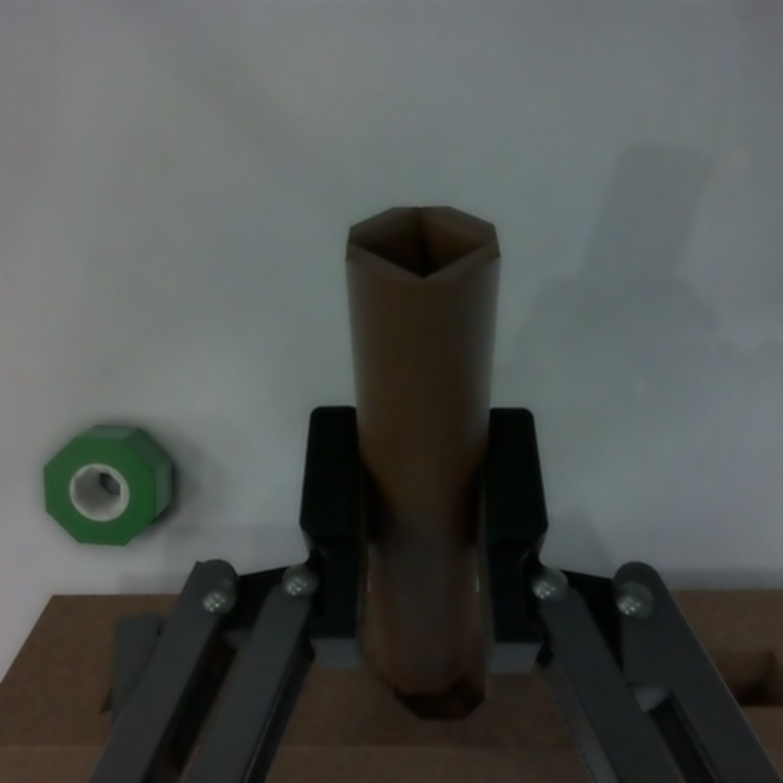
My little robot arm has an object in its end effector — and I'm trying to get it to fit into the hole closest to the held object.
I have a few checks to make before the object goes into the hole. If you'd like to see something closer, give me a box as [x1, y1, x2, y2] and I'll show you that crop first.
[150, 280, 620, 750]
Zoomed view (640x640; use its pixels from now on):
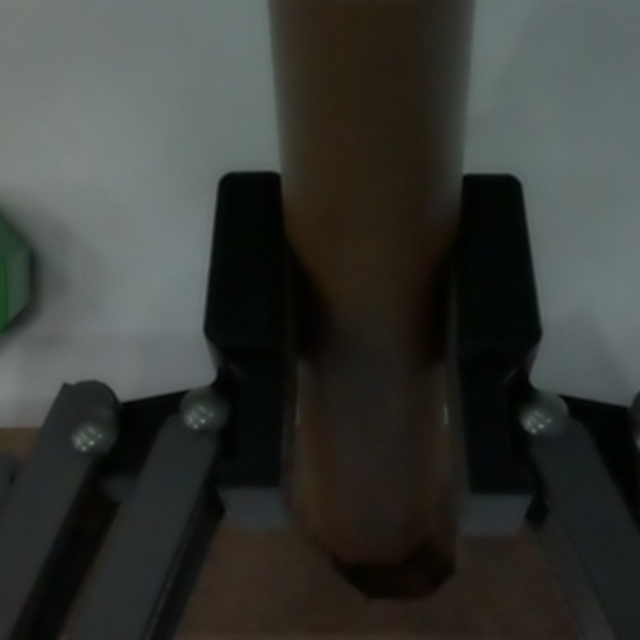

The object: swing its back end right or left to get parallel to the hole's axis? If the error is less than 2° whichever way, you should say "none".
none

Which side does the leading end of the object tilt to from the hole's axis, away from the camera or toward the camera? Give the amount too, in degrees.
10.8° away

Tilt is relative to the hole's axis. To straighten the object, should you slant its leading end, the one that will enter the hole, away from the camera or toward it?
toward

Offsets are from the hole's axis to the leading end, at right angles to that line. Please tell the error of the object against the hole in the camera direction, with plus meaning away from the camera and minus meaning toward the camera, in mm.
+1.8 mm

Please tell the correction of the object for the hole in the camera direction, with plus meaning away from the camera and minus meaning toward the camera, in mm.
-1.8 mm

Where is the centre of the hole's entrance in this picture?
(394, 542)

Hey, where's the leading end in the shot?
(371, 504)

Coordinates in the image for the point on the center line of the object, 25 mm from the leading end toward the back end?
(371, 389)

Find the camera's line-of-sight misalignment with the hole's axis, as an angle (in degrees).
40.1

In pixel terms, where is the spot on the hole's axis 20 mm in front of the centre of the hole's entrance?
(395, 433)

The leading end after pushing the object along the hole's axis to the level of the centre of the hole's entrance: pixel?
(371, 531)

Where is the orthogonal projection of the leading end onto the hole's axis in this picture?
(394, 514)
